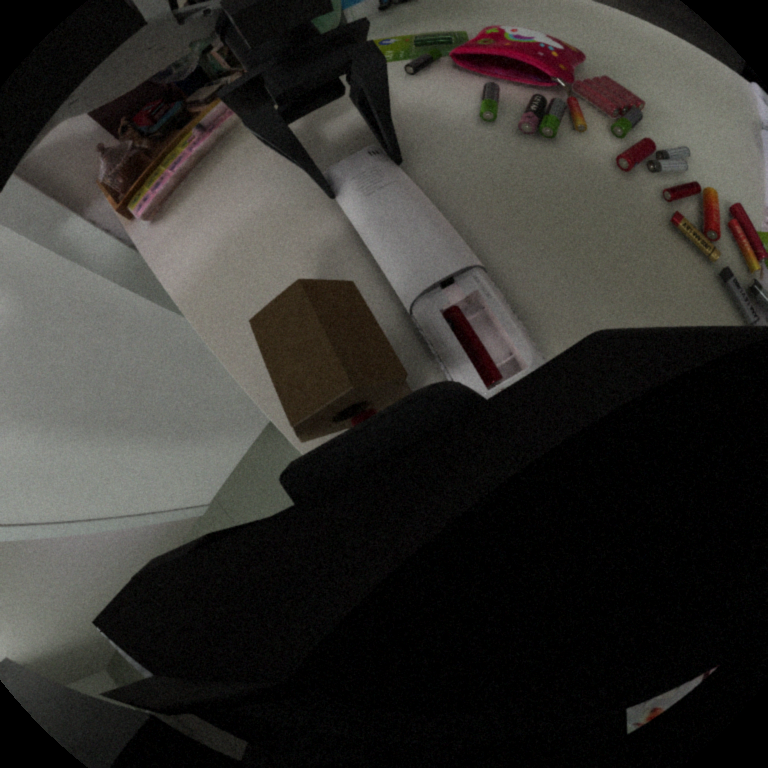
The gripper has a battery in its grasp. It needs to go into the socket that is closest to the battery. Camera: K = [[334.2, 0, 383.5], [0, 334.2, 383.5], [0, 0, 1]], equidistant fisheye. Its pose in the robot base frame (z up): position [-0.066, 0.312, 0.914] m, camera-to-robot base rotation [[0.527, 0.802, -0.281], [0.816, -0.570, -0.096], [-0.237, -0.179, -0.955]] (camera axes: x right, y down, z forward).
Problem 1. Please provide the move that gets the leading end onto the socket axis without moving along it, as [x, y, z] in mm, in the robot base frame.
[-0.3, -3.5, -1.0]

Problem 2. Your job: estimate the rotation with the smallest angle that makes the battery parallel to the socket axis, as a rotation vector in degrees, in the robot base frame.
[0, 4, -1]

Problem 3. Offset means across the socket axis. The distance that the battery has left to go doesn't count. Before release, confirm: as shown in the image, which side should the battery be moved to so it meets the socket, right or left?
Left

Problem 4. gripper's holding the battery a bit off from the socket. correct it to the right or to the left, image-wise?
to the left

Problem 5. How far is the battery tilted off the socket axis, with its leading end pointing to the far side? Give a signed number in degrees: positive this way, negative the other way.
4

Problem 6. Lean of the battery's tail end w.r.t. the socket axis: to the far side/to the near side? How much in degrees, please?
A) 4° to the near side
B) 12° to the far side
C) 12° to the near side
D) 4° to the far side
A

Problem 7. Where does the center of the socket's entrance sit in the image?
(351, 411)

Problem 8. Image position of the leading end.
(362, 414)

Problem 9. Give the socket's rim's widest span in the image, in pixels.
43 px

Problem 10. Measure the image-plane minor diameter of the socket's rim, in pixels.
11 px

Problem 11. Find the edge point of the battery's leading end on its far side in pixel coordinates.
(364, 418)

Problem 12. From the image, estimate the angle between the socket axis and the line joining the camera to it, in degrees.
76°

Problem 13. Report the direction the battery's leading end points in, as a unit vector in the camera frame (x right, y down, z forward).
[-0.46, -0.82, 0.34]

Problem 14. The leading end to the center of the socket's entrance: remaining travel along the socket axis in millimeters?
3.3 mm

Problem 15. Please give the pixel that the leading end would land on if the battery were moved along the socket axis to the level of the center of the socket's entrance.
(358, 406)
